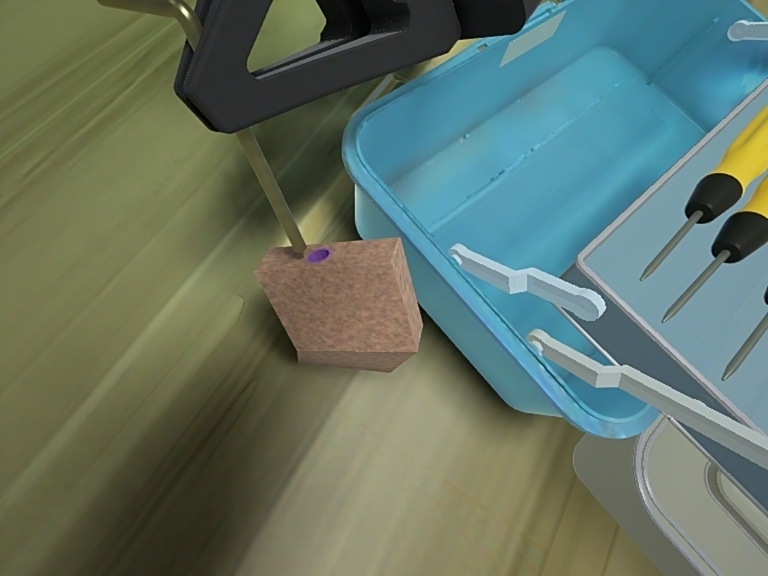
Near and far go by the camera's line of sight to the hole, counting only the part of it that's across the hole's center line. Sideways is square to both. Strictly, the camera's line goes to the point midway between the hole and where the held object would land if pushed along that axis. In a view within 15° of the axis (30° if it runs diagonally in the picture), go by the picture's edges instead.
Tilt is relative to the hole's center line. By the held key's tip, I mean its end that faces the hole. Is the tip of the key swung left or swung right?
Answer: It's swung right.
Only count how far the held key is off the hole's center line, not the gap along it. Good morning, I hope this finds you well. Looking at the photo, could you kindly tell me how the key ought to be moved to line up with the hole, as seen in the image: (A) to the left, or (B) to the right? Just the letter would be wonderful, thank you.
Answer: B
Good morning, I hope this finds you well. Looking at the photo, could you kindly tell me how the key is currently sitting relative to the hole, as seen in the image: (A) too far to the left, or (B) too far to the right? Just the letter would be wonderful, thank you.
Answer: A
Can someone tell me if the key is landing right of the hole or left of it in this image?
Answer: It's landing left of it.
